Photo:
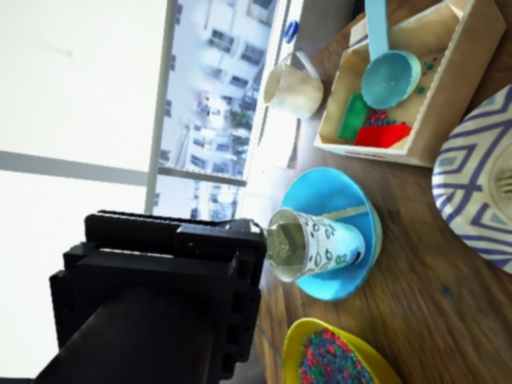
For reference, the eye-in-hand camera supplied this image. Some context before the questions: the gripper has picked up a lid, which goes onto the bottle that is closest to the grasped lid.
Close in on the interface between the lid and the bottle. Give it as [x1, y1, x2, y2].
[220, 200, 320, 300]
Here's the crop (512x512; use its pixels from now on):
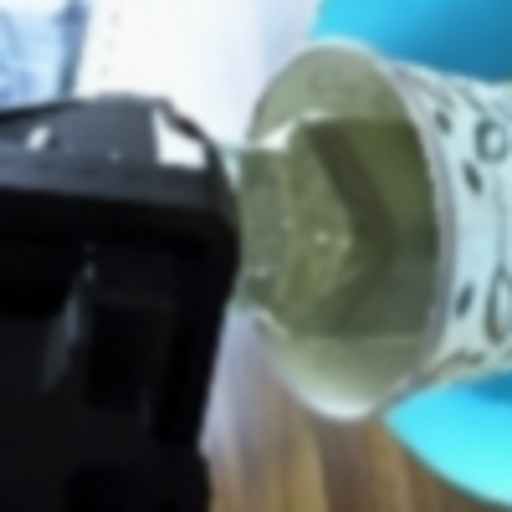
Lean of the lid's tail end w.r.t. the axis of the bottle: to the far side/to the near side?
near side
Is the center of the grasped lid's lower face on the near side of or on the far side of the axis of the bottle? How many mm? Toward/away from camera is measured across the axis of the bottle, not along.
Can't tell exactly from this view: probably between 24.0 mm to the near side and 13.0 mm to the near side. A closer look or another angle would help.
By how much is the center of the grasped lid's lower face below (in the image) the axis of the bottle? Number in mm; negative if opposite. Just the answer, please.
-1.4
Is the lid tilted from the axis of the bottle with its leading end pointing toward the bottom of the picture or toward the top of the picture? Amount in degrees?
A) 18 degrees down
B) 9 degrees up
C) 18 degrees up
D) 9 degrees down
B
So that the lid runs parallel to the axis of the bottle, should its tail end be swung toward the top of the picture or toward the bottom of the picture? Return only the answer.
up
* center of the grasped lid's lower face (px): (175, 218)
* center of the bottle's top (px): (210, 225)
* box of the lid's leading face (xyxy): [121, 110, 241, 331]
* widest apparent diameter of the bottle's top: 176 px
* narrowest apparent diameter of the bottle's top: 78 px
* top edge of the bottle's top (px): (210, 138)
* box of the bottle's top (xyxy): [174, 139, 253, 315]
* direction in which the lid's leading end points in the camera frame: [0.83, 0.01, 0.56]
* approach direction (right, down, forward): [0.90, 0.13, 0.42]
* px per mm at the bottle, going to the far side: 2.0
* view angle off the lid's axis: 58 degrees
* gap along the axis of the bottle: 15.9 mm
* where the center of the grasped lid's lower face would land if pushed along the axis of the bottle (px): (242, 219)
